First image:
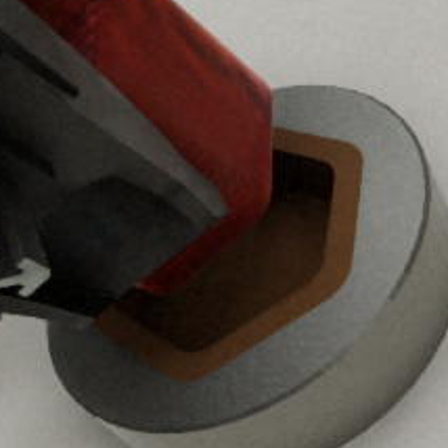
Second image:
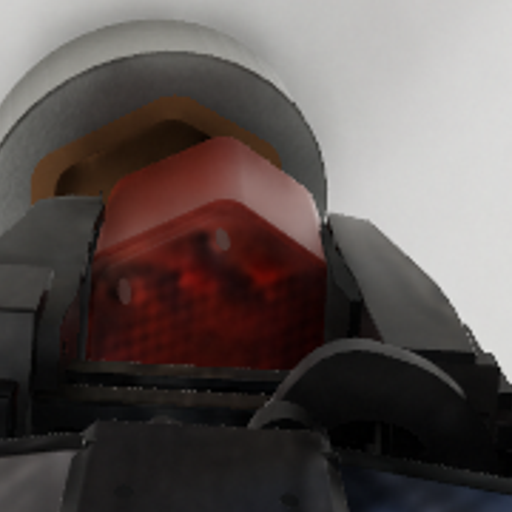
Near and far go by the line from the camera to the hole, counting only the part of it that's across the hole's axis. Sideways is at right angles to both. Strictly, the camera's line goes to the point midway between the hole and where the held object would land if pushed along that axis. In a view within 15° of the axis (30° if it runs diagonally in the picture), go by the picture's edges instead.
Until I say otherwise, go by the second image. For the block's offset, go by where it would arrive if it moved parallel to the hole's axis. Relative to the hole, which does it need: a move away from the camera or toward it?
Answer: toward
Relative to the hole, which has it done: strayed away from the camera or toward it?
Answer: away
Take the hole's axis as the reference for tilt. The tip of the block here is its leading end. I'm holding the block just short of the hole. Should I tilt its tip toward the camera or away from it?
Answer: Toward the camera.
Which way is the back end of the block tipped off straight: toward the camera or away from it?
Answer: The back end is tipped toward the camera.
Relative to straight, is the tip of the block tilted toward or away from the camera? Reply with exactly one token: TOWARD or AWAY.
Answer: AWAY
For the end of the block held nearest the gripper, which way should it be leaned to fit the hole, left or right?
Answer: right
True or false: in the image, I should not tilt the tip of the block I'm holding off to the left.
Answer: False
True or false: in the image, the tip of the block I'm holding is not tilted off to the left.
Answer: True
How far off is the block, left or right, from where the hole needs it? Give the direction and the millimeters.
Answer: 8.6 mm right
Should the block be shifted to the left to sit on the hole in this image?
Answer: Yes
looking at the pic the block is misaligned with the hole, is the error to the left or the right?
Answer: to the right
